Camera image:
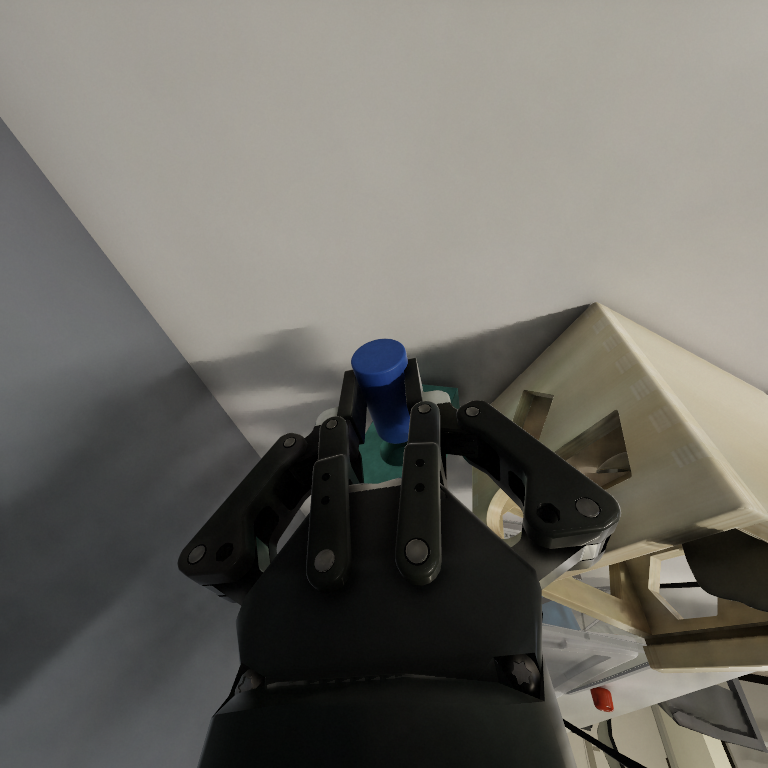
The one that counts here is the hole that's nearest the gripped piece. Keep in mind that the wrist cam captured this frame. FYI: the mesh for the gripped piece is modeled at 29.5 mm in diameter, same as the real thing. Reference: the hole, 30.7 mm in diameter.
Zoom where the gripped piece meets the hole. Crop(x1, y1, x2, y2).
crop(330, 330, 510, 510)
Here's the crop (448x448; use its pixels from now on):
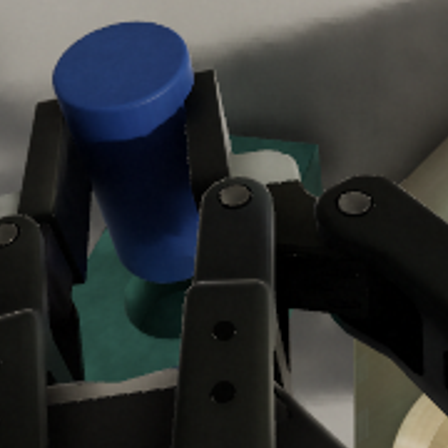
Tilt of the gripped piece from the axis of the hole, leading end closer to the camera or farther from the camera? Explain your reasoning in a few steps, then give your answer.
Leading end at (170, 237)
50 mm back along its center line: (129, 96)
If it were straight, that would be at (126, 85)
The difference has a component of 10.9 px closer to the camera
At about 2.55 px/mm, that's 10.9 / 2.55 = 4.3 mm
Its rear end leans asin(4.3 / 50) = 5° that way, so its leading end points farther from the camera
So: Farther
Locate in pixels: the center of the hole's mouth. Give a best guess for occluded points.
(176, 293)
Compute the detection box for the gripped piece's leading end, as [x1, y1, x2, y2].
[116, 194, 226, 284]
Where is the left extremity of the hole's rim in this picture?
(124, 308)
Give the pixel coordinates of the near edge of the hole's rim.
(189, 336)
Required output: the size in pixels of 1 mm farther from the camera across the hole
2.8
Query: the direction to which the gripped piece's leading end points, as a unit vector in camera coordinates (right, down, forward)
[0.21, 0.71, 0.67]
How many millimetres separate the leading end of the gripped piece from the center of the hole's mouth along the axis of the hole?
21.8 mm
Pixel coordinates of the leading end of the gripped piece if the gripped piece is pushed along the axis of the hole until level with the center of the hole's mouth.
(186, 290)
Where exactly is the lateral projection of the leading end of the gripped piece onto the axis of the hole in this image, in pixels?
(160, 240)
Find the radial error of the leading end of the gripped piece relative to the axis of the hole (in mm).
2.8 mm
